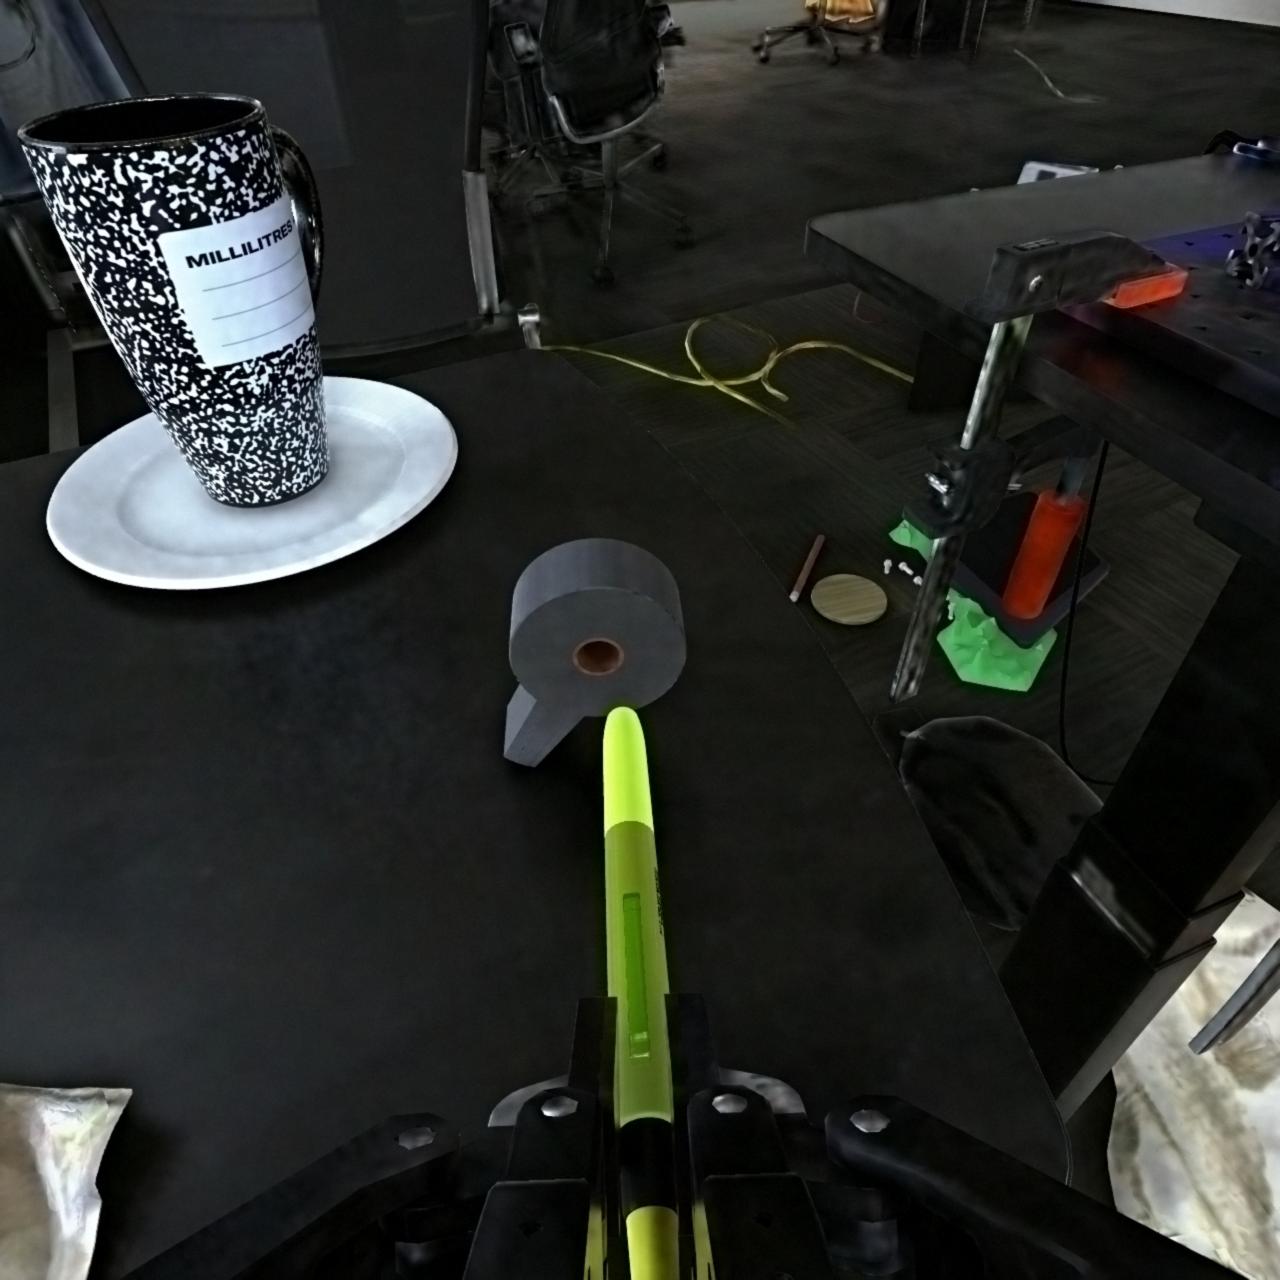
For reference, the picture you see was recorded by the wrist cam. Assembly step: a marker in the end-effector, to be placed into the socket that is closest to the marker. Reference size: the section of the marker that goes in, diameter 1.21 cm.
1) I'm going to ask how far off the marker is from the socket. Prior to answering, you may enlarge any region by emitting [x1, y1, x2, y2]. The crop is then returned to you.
[440, 590, 760, 910]
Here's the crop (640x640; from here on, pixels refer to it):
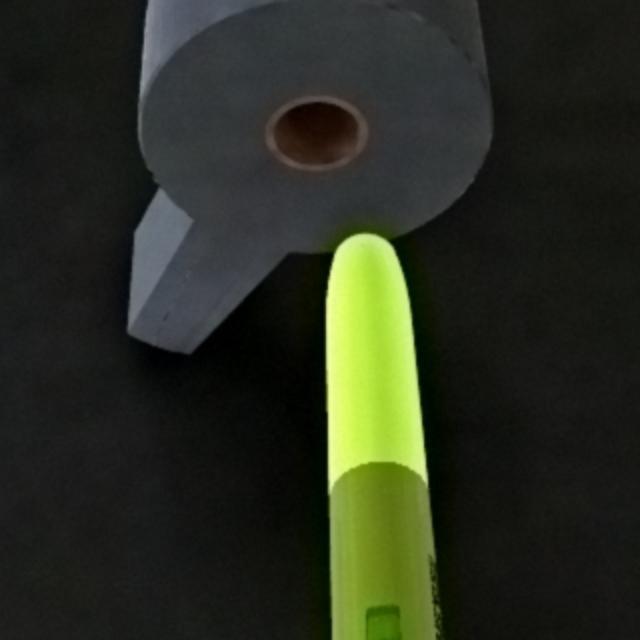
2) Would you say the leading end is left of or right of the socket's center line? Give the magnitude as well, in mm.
6.4 mm right
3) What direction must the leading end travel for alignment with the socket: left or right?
Left
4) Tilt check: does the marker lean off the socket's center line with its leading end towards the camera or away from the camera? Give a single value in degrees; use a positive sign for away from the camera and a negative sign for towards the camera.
11
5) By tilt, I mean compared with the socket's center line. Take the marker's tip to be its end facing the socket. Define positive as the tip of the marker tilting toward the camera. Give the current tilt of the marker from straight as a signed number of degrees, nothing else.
-11
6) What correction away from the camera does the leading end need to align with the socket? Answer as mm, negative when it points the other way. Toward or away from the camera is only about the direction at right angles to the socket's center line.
-9.8
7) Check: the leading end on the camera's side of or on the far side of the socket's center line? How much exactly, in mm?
9.8 mm to the far side
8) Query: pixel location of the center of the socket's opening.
(316, 134)
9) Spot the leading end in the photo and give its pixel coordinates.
(364, 254)
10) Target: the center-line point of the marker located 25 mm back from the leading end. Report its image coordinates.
(371, 363)
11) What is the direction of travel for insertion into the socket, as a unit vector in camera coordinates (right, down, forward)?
[-0.06, -0.67, 0.74]
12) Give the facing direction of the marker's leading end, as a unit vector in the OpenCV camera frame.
[-0.05, -0.52, 0.85]
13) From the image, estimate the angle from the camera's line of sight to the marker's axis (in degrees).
36
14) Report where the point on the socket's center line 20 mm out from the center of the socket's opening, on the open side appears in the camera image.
(320, 229)
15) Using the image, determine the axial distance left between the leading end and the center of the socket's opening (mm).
16.3
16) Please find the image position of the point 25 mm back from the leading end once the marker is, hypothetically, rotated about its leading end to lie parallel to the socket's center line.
(372, 387)
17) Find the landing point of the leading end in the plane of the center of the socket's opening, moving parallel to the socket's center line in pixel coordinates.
(360, 178)
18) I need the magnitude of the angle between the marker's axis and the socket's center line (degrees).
11
